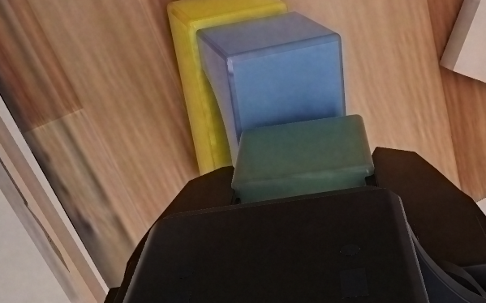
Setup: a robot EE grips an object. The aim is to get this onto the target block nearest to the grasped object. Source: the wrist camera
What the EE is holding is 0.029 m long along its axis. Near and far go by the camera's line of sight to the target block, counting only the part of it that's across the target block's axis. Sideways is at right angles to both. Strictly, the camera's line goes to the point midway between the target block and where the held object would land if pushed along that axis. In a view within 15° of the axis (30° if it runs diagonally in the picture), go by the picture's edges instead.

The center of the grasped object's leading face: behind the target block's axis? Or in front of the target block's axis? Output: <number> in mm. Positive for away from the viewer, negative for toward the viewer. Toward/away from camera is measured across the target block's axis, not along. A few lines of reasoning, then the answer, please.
Leading end at [309, 172], target block at [298, 160]
Gap along the axis ≈ 7.4 mm
Pushed straight on, it lands at [298, 161]
Its miss has a component of 0.8 px away from the viewer
Scale that way ≈ 3.33 px/mm
Offset = 0.8 / 3.33 = 0.2 mm
Answer: 0.2
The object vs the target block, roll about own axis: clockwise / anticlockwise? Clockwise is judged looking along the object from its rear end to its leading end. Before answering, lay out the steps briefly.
Across its leading end, its midline runs from [251, 180] to [367, 164]
Matched to the target block, that would run from [250, 177] to [368, 167]
So it's rolled about 3° anticlockwise
Answer: Anticlockwise
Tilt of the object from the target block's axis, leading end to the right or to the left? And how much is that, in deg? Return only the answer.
Right, 18 degrees
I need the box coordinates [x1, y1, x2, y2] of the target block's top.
[225, 33, 356, 273]
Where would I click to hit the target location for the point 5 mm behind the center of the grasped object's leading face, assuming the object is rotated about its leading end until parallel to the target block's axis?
[317, 181]
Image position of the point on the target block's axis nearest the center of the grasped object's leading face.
[309, 171]
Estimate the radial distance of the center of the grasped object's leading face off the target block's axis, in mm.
0.3 mm
